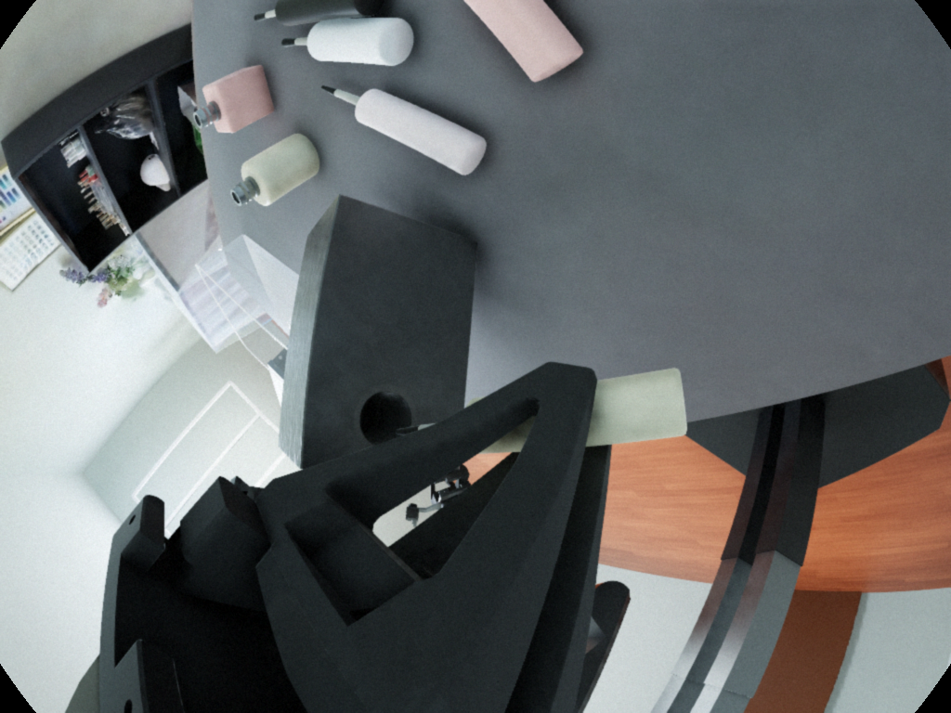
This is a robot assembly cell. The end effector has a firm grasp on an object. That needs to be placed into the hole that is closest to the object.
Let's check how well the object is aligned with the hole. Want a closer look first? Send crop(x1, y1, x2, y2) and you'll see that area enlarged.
crop(300, 310, 590, 600)
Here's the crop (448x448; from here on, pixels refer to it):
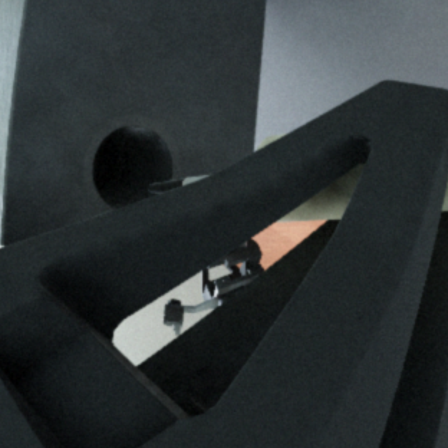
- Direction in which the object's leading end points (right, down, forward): [-0.85, 0.17, 0.50]
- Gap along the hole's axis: 17 mm
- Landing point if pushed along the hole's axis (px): (118, 180)
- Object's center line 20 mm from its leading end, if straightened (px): (199, 200)
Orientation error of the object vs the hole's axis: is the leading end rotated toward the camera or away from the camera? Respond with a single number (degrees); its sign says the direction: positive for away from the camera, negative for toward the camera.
-19.1
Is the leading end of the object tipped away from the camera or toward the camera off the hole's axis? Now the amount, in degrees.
19.1° toward
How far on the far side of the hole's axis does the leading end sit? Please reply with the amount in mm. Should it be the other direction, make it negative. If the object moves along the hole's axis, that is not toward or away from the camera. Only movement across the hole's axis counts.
-3
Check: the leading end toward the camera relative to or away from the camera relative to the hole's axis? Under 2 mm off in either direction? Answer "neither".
Toward
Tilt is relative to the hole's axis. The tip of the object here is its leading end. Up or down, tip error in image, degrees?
Down 12.5°
